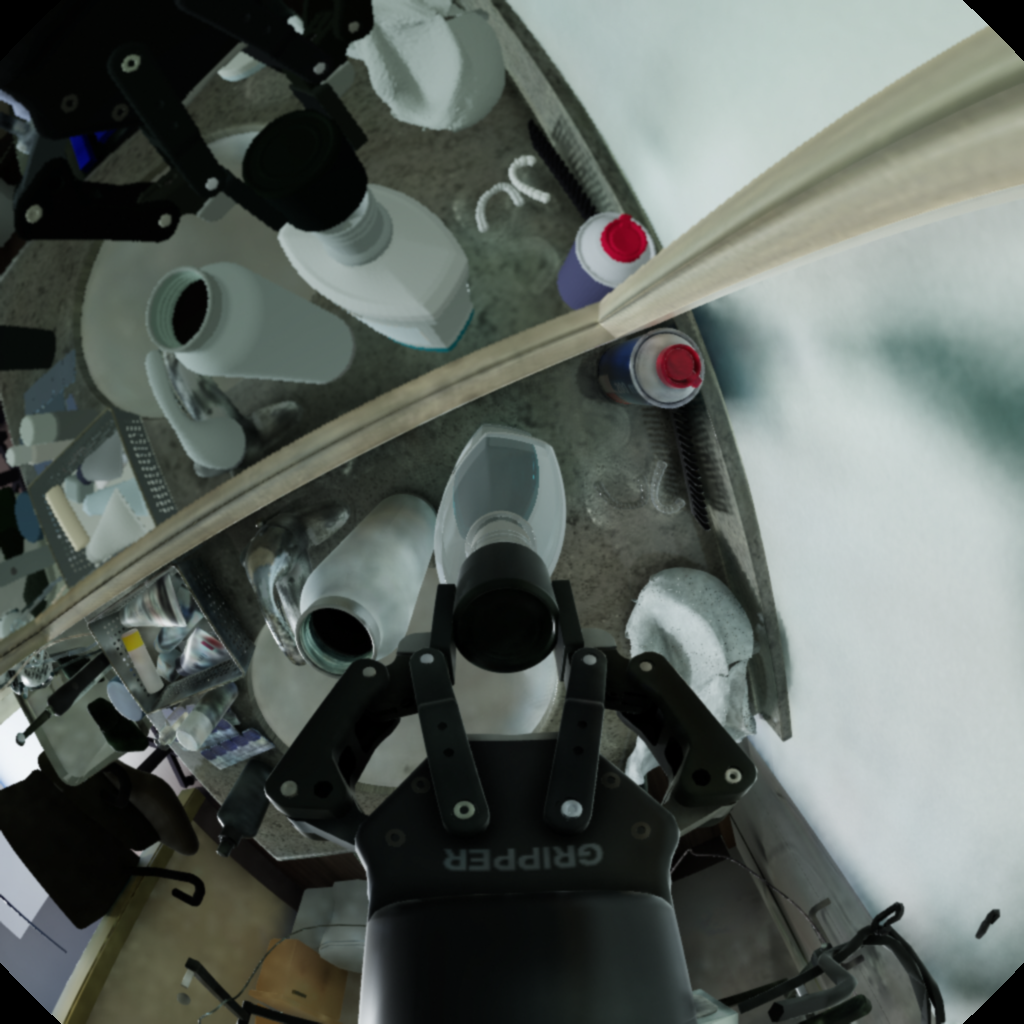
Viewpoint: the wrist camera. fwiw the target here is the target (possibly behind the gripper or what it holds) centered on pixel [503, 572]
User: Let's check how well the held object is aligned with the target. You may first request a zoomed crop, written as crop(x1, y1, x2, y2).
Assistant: crop(420, 490, 610, 680)
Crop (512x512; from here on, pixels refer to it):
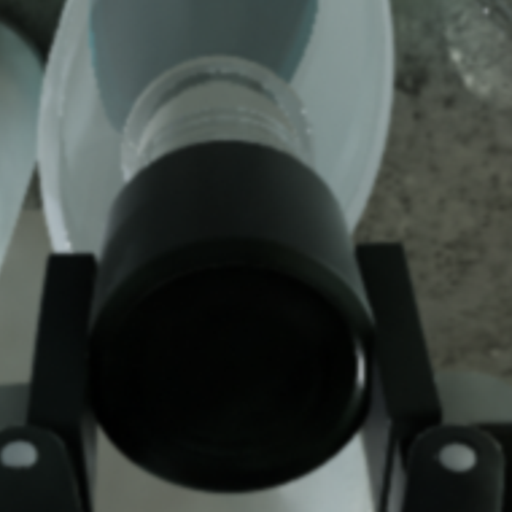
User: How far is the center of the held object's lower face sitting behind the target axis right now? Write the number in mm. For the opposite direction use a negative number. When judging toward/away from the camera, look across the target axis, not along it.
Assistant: -2
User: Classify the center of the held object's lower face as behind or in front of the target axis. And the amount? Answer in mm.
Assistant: 2 mm in front
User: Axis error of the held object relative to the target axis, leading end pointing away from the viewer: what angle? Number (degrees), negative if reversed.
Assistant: -3
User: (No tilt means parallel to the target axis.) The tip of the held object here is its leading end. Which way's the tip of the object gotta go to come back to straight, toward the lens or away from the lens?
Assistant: Away
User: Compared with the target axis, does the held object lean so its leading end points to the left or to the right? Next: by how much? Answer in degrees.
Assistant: 0 deg
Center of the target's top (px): [226, 222]
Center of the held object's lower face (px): [224, 254]
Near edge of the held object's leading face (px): [214, 137]
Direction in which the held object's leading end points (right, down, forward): [-0.05, -0.28, 0.96]
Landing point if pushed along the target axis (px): [221, 210]
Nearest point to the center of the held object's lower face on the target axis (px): [230, 267]
